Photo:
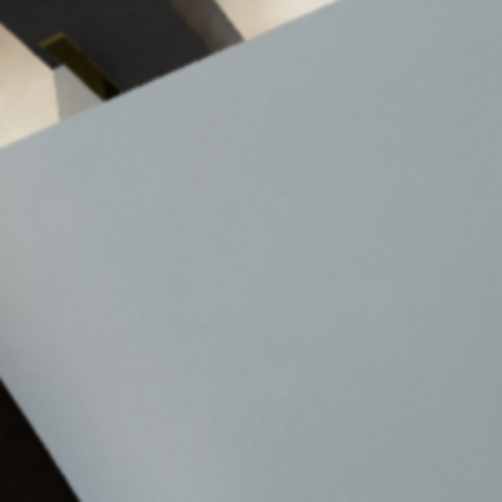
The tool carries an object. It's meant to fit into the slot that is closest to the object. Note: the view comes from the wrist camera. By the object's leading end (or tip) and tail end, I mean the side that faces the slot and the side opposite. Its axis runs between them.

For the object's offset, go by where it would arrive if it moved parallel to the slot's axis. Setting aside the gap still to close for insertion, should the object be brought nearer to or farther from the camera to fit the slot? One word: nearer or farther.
nearer
